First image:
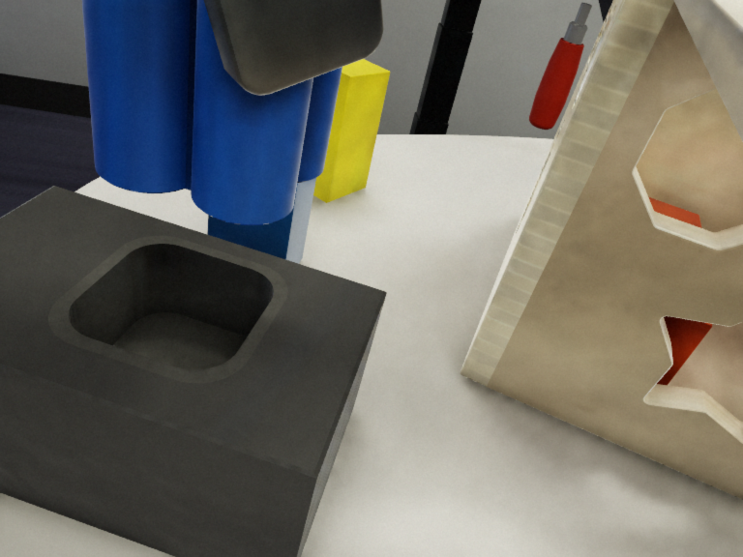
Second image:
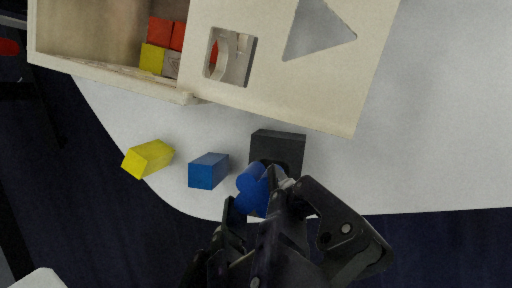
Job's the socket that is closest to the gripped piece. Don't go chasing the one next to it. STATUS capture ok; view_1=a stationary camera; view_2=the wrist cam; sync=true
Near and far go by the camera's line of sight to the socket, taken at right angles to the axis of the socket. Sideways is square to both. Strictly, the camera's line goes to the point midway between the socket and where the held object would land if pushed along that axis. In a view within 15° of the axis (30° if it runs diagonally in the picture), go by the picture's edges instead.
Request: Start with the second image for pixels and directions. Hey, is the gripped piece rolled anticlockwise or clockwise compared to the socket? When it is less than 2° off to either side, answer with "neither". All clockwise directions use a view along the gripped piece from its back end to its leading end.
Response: neither
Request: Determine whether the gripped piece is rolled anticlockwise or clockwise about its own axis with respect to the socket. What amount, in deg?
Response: 0.1° clockwise
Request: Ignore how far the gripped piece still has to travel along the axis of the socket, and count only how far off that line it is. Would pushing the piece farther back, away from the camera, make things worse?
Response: No
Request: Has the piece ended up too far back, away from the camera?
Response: No
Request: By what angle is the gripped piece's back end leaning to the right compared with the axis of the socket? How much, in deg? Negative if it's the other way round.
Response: -0.6
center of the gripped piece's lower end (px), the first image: (219, 166)
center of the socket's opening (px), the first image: (178, 299)
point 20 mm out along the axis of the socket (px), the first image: (179, 225)
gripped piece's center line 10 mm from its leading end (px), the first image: (222, 116)
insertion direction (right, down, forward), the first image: [-0.21, 0.78, 0.59]
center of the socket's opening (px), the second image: (271, 176)
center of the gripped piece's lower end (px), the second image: (264, 180)
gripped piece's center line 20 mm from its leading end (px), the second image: (260, 188)
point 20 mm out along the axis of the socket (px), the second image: (268, 182)
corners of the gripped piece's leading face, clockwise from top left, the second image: (248, 159), (285, 165), (281, 201), (245, 194)
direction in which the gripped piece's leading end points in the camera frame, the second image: [0.22, -0.18, 0.96]
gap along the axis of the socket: 35 mm
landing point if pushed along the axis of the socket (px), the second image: (270, 169)
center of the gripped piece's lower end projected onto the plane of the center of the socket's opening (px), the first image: (212, 305)
